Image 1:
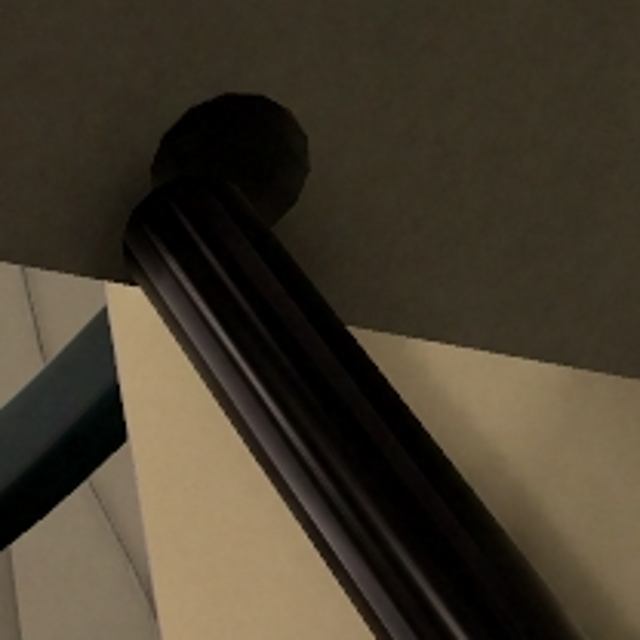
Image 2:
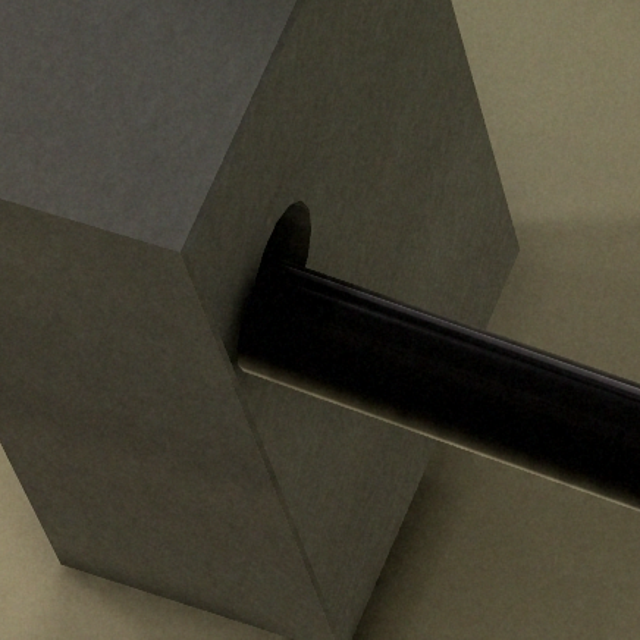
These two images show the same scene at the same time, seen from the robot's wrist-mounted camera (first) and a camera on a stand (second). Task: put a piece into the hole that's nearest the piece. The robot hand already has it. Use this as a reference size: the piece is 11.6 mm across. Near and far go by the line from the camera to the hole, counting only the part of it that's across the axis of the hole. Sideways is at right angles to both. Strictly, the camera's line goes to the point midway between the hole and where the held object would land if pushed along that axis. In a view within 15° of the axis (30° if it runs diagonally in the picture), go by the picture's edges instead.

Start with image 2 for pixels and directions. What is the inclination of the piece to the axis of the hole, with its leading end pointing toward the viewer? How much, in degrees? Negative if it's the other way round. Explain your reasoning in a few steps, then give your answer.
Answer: If it were straight, the piece would be seen about 71° from end-on
It's seen about 73° from end-on
Its back end leans 73 - 71 = 2° away from the viewer, so its leading end points toward the viewer
So: 2

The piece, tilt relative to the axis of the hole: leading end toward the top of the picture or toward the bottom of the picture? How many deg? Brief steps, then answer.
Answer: Leading end at (262, 315)
30 mm back along its center line: (543, 413)
If it were straight, that would be at (546, 400)
The difference has a component of 13.3 px toward the bottom of the picture
At about 10.42 px/mm, that's 13.3 / 10.42 = 1.3 mm
Its back end leans asin(1.3 / 30) = 2° that way, so its leading end points toward the top of the picture
So: Up, 2 degrees

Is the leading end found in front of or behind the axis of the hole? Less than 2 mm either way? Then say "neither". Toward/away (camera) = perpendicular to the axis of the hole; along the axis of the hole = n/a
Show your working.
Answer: Image 2: leading end at (262, 315), hole at (282, 268)
Image 1: leading end at (188, 235), hole at (231, 169)
Let g be the gap along the axis, d the offset away from image 2's camera, and s the offset downward in image 2
s ≈ 5.0 mm
In image 2 it looks -0.5 mm out along the axis: 0.95 g + 0.32 d = -0.5
In image 1 it looks -6.2 mm across the axis (right is positive): 0.85 d - 0.53 s = -6.2
Solving: g = 0.9 mm, d = -4.2 mm
So: In front
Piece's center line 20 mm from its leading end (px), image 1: (281, 364)
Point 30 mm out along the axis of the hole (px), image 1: (374, 350)
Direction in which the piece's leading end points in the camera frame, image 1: [-0.50, -0.57, 0.65]
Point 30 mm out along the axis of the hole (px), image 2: (563, 352)
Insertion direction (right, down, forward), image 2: [-0.91, -0.27, 0.31]
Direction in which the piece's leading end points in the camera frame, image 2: [-0.91, -0.31, 0.29]
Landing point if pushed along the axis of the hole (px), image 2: (254, 312)
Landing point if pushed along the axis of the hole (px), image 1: (185, 230)
